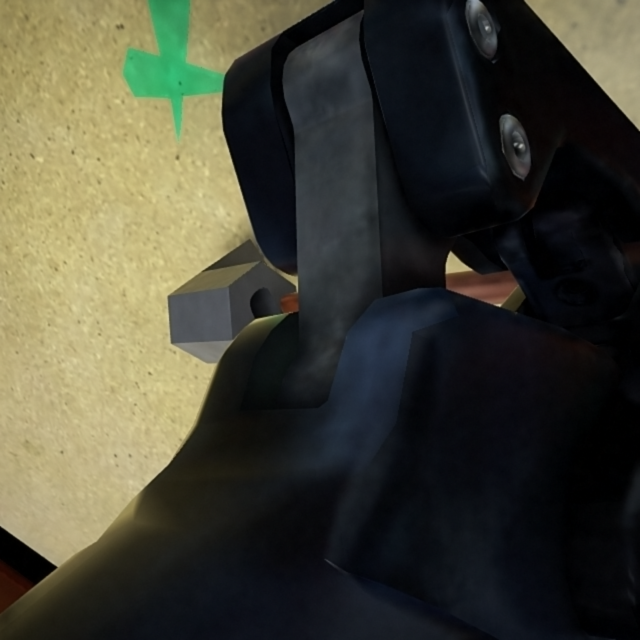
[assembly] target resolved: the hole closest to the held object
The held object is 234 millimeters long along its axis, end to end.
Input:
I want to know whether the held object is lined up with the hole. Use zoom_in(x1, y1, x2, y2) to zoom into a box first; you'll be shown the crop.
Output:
zoom_in(240, 260, 350, 370)
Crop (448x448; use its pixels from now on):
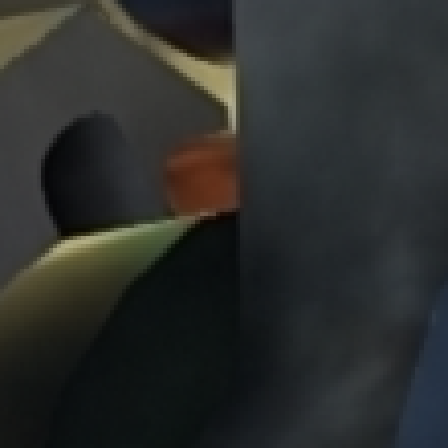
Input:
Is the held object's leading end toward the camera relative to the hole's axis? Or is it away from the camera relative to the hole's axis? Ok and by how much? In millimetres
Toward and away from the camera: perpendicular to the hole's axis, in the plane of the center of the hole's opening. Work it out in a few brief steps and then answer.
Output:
Leading end at [181, 202], hole at [105, 210]
Gap along the axis ≈ 2.6 mm
Pushed straight in, it lands at [163, 204]
Its miss has a component of 58.5 px away from the camera
Scale that way ≈ 8.39 px/mm
Offset = 58.5 / 8.39 = 7.0 mm
Final answer: away, 7.0 mm
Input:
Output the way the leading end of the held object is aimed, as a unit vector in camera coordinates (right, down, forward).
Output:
[-0.62, 0.05, 0.78]
